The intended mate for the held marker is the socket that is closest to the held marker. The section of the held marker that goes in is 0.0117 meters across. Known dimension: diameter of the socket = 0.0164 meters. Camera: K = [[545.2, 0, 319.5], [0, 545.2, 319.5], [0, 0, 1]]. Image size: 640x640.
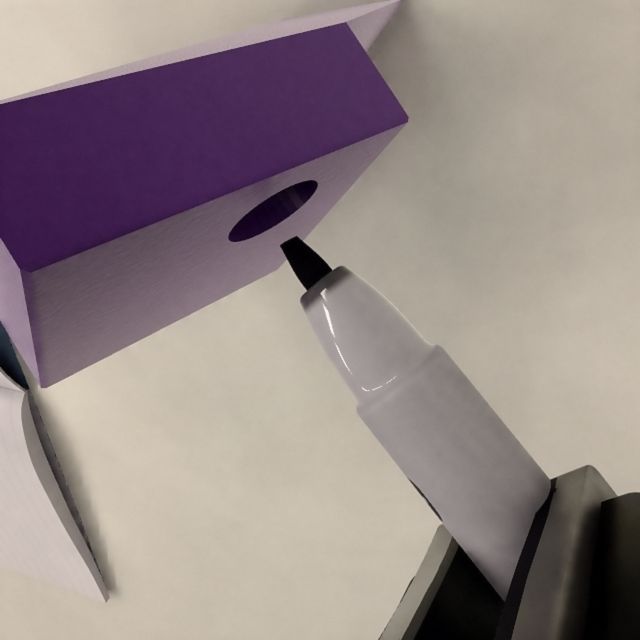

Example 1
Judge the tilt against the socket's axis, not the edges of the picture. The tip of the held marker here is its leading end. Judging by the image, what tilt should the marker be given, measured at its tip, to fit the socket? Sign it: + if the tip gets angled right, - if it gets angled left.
6°
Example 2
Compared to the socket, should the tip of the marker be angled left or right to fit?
Right.
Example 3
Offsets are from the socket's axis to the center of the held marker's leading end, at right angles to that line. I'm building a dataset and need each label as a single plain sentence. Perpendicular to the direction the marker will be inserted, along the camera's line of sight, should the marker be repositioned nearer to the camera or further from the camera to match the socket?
It should be repositioned further from the camera.
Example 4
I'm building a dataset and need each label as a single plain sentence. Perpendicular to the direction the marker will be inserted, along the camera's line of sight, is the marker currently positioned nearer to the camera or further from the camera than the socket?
It is positioned nearer to the camera.
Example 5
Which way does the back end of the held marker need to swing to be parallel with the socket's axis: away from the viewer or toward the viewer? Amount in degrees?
toward, 1°
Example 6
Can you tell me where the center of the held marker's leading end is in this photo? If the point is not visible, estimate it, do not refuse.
(285, 237)
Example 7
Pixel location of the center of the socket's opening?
(273, 212)
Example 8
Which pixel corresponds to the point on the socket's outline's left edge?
(229, 240)
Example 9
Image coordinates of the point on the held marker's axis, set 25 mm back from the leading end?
(388, 367)
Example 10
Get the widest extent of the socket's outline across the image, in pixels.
105 px
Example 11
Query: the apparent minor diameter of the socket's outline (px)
27 px
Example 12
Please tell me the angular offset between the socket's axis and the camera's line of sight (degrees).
76°
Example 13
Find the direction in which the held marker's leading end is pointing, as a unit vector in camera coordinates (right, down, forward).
[-0.62, -0.78, 0.02]
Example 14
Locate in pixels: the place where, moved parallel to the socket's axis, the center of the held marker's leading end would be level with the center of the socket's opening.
(268, 210)
